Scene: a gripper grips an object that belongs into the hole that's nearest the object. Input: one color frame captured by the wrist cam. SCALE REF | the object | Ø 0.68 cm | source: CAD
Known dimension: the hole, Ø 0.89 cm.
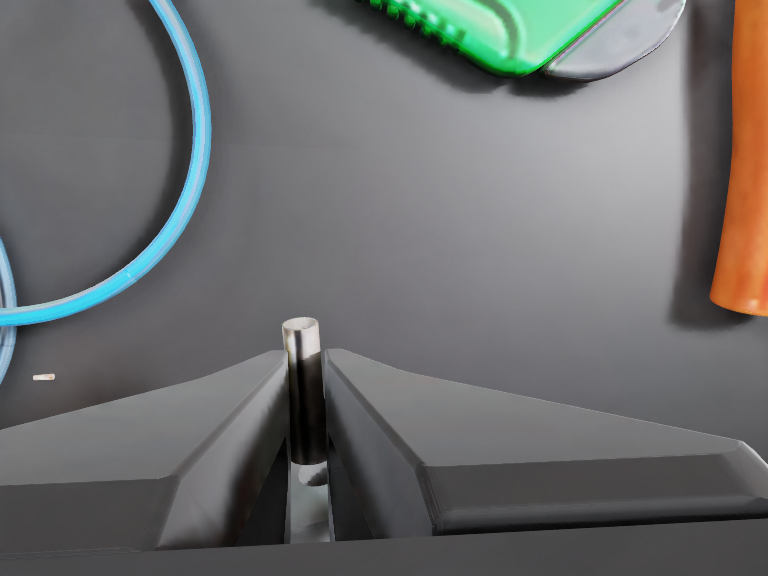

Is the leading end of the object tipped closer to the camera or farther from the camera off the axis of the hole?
Closer
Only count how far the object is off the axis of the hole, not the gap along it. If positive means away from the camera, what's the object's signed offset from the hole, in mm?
-6.3 mm
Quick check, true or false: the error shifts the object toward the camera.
True
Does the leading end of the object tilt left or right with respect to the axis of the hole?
Left
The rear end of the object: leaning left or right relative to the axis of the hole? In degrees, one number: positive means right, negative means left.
+16
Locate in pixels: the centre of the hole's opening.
[324, 467]
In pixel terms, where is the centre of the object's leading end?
[310, 453]
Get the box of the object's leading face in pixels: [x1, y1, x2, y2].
[287, 441, 334, 465]
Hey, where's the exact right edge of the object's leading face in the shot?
[333, 448]
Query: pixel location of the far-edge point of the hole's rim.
[318, 452]
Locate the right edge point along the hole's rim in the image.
[350, 455]
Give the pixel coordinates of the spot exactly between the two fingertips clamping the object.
[307, 392]
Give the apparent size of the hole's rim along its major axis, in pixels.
56
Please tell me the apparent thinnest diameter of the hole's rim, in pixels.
32
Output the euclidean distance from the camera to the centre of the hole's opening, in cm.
12.7 cm
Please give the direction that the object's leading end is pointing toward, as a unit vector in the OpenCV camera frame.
[0.04, 0.95, 0.32]
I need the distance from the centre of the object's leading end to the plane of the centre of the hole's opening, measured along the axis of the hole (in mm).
7.7
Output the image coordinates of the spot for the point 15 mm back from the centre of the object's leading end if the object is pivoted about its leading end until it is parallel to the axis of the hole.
[275, 369]
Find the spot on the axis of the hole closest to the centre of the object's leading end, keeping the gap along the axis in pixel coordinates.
[309, 429]
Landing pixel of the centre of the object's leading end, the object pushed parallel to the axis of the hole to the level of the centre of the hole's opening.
[327, 492]
